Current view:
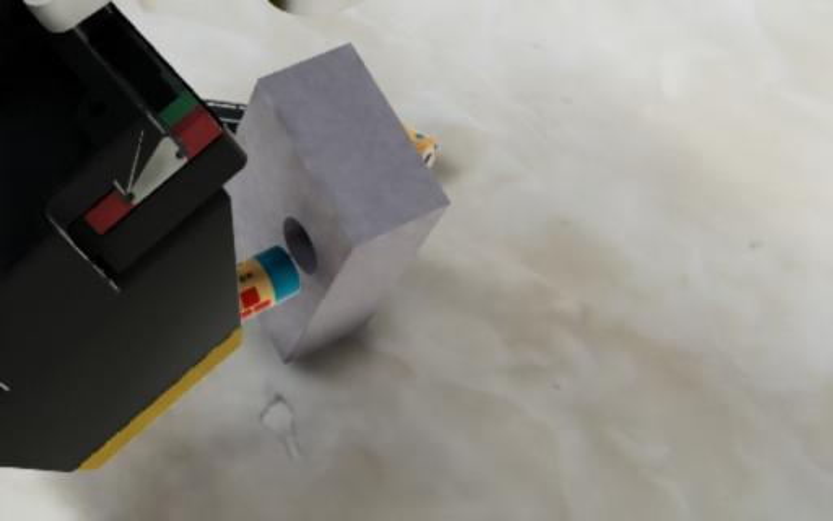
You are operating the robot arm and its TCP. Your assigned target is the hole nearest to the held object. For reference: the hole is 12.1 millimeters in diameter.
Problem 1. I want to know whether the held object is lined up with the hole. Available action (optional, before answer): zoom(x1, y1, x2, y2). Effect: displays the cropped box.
zoom(190, 180, 360, 350)
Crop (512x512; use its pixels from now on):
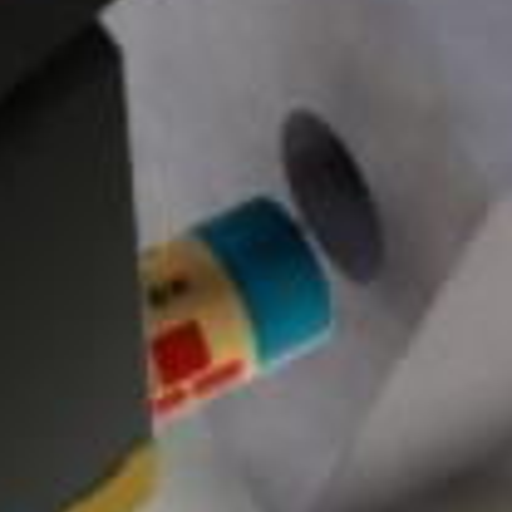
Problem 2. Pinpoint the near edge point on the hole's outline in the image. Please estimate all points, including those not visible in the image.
[365, 181]
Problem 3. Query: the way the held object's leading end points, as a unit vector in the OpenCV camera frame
[0.83, -0.41, 0.38]
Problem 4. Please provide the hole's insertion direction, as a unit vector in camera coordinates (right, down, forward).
[0.81, -0.38, 0.43]
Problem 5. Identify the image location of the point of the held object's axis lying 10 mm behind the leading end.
[163, 329]
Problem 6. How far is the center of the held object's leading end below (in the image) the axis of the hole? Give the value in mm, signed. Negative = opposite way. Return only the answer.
3.0
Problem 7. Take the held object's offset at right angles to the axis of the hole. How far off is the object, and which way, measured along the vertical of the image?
3.0 mm toward the bottom
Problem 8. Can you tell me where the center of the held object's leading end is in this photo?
[301, 262]
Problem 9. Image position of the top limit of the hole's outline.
[292, 110]
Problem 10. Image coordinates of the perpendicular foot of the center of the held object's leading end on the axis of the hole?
[276, 222]
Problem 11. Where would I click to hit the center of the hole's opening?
[331, 197]
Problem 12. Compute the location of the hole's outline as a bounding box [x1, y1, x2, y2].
[280, 108, 383, 285]
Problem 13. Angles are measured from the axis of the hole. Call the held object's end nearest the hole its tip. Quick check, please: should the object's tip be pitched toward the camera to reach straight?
No
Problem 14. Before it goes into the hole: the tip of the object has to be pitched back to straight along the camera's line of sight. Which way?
Away from the lens
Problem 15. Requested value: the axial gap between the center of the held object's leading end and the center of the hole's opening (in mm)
4.2 mm
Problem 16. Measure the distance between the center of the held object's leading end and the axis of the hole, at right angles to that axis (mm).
3.2 mm
